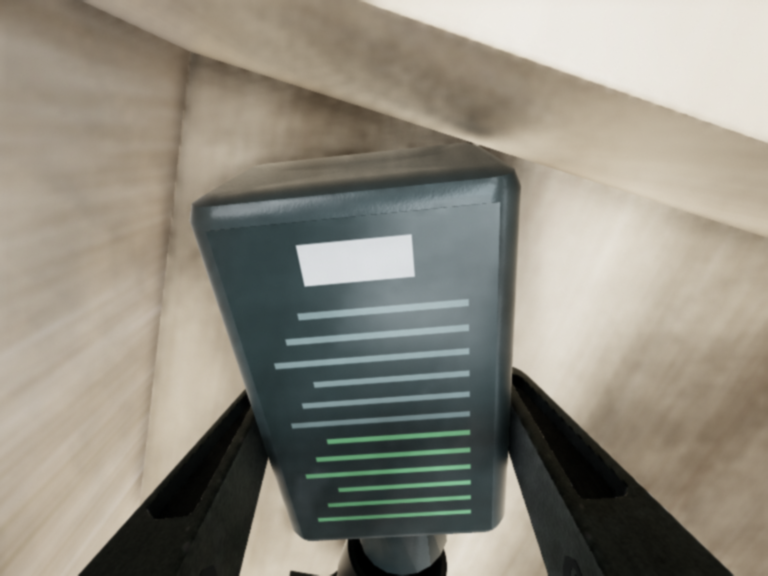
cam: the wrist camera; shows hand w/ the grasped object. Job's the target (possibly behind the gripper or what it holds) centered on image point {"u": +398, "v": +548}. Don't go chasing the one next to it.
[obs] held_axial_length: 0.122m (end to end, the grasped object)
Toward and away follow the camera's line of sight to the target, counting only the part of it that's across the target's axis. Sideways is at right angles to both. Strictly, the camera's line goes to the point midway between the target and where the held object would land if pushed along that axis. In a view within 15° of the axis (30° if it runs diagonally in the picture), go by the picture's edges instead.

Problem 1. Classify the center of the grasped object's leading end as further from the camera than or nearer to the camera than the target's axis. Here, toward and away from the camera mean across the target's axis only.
further
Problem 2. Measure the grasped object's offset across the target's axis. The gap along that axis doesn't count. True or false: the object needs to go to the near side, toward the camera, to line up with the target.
True
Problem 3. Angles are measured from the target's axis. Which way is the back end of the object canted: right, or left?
It's canted left.
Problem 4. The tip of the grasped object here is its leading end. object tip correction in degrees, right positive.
-18
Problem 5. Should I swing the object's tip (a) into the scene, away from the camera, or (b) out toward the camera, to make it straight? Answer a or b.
b
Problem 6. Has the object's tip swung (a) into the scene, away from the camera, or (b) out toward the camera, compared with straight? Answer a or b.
a
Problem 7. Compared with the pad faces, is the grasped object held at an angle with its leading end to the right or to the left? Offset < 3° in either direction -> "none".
none
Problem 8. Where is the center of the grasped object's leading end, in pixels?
(403, 526)
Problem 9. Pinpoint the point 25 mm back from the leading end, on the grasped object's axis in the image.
(396, 477)
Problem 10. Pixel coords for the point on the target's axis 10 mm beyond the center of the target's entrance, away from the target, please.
(406, 528)
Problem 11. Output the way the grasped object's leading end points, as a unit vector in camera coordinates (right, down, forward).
[0.10, 0.89, 0.45]
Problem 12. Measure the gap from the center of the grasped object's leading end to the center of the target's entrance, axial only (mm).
9
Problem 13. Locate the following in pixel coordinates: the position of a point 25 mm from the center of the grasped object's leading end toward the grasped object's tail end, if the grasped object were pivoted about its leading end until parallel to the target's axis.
(425, 472)
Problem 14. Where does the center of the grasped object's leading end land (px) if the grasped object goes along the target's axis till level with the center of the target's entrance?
(396, 543)
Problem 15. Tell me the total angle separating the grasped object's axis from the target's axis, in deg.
23
